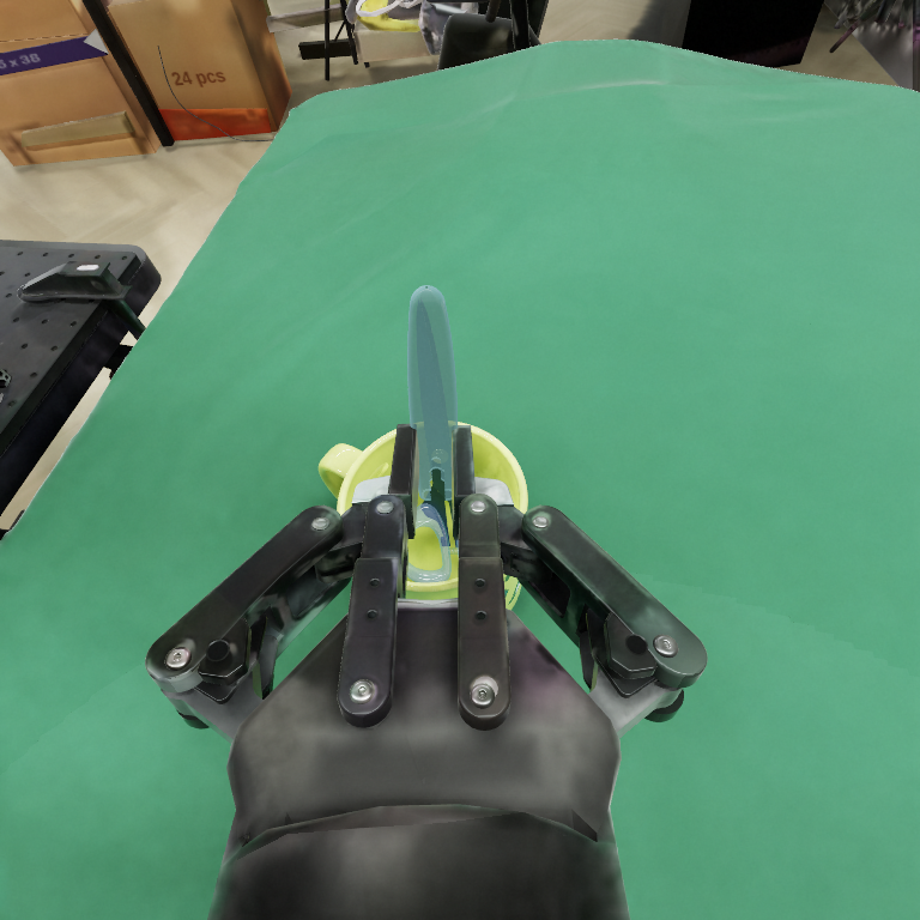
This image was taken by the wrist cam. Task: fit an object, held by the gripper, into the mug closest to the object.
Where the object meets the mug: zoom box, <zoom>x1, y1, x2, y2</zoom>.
<zoom>370, 330, 710, 670</zoom>
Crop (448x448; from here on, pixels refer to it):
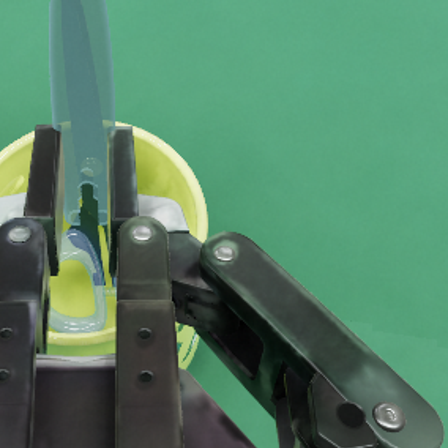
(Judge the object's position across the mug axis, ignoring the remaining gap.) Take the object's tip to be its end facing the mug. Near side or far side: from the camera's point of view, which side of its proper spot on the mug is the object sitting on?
Near side
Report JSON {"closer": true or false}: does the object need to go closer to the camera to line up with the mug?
{"closer": false}
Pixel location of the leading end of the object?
[89, 217]
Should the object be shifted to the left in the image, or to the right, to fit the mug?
It should be shifted to the left.
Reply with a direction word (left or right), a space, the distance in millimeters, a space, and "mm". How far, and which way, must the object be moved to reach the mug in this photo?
left 3.2 mm
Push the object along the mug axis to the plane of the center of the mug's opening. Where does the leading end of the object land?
[89, 220]
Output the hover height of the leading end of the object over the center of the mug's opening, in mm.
1.7 mm
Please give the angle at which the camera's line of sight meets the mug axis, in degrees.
29 degrees
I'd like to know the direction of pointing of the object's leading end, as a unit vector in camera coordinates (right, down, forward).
[-0.01, 0.53, 0.85]
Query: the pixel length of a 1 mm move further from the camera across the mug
2.6
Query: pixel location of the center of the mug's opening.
[79, 220]
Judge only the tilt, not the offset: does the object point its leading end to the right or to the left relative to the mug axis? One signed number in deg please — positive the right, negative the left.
-6
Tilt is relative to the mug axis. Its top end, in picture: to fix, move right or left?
left
